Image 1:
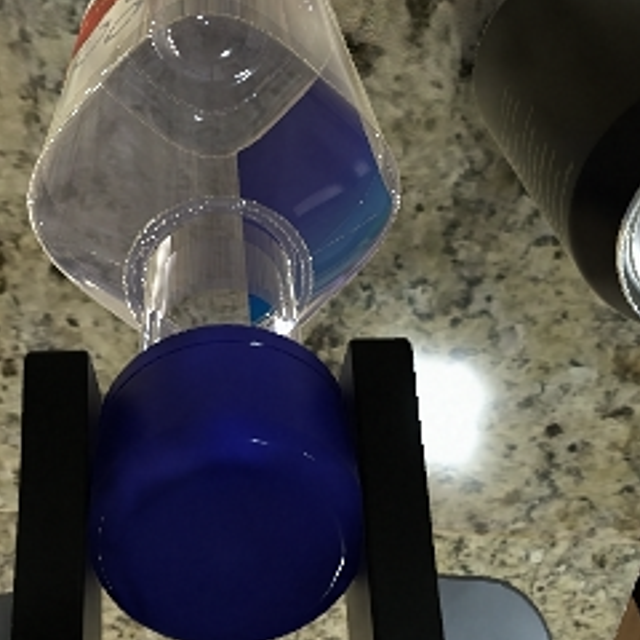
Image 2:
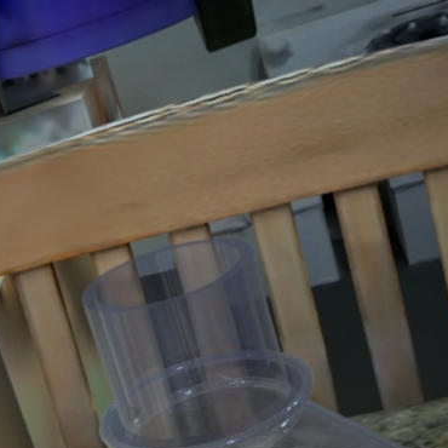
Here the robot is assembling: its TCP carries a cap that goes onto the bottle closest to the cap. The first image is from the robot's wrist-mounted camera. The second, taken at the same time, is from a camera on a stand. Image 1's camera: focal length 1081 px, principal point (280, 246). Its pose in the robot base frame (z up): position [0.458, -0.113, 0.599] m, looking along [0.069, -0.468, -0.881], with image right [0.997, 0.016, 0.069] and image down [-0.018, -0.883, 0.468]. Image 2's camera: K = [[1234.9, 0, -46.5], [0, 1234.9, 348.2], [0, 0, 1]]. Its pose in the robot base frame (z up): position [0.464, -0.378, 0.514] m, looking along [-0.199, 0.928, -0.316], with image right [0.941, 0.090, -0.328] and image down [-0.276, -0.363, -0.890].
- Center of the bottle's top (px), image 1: (221, 349)
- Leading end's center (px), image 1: (225, 432)
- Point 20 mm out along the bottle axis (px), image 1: (224, 428)
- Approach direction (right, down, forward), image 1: [-0.07, -0.47, 0.88]
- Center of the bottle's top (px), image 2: (165, 273)
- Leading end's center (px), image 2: (96, 43)
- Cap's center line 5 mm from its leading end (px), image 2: (86, 8)
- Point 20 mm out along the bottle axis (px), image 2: (126, 142)
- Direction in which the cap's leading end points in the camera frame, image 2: [0.32, 0.90, 0.28]
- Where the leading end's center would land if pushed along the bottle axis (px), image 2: (160, 255)
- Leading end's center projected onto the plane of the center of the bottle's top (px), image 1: (219, 296)
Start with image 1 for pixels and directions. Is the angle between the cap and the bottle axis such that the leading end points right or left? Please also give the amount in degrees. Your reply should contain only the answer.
0°
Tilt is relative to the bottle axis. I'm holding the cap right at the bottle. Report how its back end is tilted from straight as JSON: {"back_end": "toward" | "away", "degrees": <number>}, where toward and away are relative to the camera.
{"back_end": "toward", "degrees": 2}
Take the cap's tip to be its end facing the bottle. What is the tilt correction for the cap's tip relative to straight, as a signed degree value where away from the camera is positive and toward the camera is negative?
-2°
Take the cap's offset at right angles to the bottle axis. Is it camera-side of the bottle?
Yes.
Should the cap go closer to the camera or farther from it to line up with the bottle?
Farther
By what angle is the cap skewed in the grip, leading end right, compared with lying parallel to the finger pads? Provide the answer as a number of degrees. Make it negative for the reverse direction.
0
